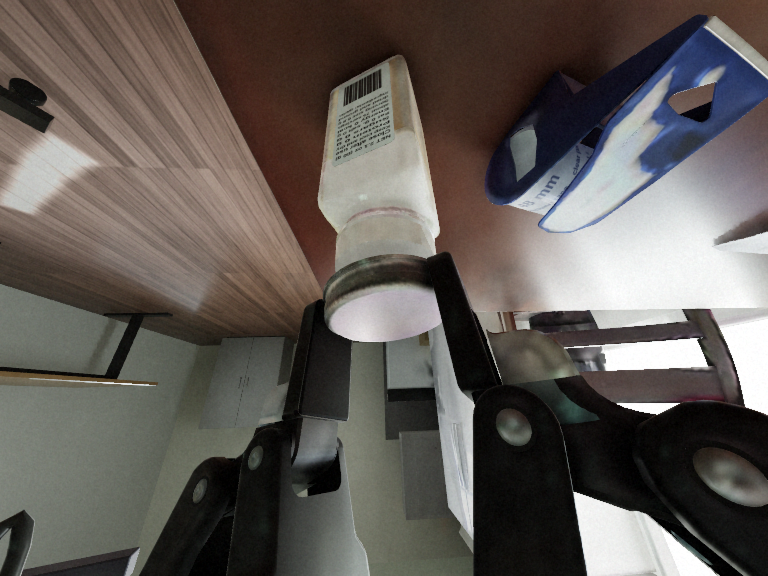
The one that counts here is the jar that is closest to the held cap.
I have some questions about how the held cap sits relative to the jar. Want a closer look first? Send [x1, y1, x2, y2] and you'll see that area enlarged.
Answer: [260, 160, 470, 370]
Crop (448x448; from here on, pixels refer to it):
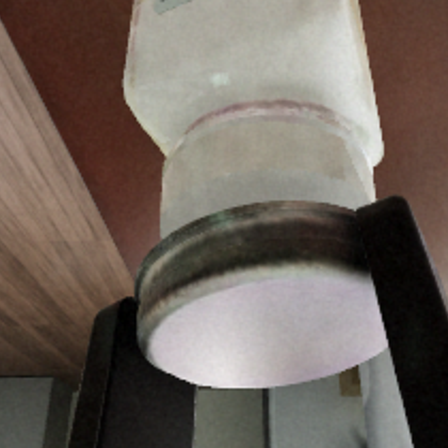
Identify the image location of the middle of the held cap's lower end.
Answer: (268, 284)
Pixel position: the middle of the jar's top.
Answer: (268, 235)
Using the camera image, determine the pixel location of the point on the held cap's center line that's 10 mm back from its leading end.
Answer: (275, 338)
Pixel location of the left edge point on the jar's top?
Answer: (160, 239)
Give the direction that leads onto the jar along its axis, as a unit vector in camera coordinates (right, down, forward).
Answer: [-0.03, -0.90, 0.43]
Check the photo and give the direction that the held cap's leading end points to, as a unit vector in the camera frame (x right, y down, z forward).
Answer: [-0.10, -0.84, 0.53]
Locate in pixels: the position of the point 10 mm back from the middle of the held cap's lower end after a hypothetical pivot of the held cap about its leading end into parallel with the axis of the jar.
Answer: (271, 341)
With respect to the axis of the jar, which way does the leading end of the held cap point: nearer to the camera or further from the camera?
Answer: Further
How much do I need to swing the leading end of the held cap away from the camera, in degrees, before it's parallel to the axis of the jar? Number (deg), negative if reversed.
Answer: -7
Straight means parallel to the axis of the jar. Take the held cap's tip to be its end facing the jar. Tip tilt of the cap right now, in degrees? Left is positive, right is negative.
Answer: +4°
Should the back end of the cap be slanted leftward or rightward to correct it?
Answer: It should be slanted leftward.
